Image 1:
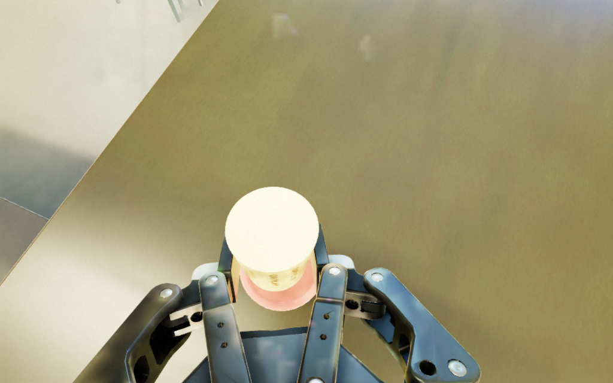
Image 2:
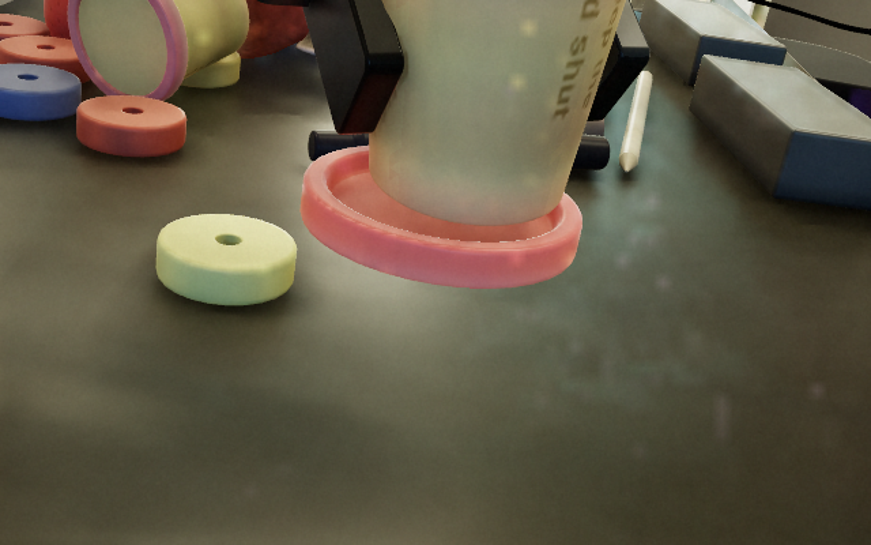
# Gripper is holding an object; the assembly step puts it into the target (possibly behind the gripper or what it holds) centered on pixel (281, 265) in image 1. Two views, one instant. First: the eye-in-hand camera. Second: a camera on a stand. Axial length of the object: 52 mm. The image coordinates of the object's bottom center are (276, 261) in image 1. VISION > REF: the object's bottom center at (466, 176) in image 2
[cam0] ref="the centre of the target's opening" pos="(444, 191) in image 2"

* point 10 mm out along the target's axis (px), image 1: (280, 261)
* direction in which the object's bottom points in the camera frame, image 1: [-0.04, 0.51, 0.86]
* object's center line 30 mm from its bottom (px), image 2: (490, 26)
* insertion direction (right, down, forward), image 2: [-0.16, 0.90, 0.41]
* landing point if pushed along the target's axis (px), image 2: (463, 194)
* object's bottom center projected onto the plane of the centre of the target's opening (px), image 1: (276, 262)

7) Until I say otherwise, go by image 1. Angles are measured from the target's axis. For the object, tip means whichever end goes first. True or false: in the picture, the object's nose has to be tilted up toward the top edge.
True

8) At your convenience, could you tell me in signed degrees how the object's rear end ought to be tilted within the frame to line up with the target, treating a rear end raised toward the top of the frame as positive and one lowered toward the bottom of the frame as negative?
-7°

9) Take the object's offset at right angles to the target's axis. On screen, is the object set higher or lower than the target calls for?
higher

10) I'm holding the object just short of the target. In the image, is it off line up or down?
up

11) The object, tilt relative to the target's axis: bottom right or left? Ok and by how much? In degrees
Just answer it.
left, 4°

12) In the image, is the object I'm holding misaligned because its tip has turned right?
No
